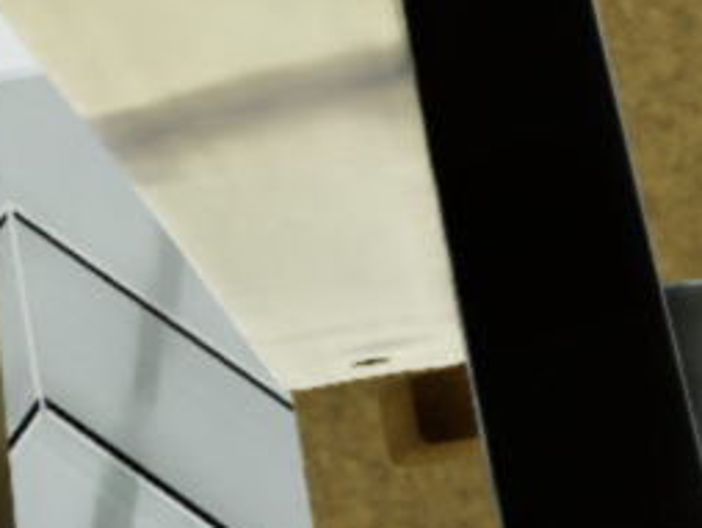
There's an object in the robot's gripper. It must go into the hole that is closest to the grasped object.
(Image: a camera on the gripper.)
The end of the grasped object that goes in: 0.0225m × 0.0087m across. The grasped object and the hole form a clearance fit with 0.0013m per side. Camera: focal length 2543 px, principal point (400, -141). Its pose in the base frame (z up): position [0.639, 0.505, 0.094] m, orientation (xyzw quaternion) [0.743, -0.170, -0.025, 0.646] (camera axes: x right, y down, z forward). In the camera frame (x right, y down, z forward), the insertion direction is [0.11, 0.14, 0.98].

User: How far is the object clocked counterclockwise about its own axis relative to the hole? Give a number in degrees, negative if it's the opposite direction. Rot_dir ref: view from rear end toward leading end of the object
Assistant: 0
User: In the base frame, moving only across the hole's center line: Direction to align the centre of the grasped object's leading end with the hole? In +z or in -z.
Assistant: +z
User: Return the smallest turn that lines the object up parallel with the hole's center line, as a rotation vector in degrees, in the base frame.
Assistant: [9, -2, 6]
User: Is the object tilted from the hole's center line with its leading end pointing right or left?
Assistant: Left
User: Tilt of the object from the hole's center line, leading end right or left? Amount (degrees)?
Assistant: 4 degrees left
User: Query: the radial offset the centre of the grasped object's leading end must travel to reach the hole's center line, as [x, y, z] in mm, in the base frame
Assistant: [7.9, -1.4, 11.0]
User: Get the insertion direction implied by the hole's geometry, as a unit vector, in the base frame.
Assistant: [-0.18, -0.98, 0.00]
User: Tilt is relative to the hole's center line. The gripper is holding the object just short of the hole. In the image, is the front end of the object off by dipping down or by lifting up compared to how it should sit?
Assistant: down
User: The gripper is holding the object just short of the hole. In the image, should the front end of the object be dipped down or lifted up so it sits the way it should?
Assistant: up
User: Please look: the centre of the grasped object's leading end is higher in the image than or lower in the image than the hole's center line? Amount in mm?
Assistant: 9 mm higher
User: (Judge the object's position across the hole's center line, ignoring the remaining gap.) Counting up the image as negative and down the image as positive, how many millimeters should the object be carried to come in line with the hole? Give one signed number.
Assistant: +9 mm
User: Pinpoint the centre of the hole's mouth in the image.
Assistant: (480, 408)
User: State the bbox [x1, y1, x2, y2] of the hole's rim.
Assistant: [378, 353, 584, 466]
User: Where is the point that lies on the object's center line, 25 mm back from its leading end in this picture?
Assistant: (360, 310)
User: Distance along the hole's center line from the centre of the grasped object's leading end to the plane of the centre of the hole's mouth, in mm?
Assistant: Can't tell exactly from nearly end-on: probably 5 to 38 mm. A look from the side would settle it.
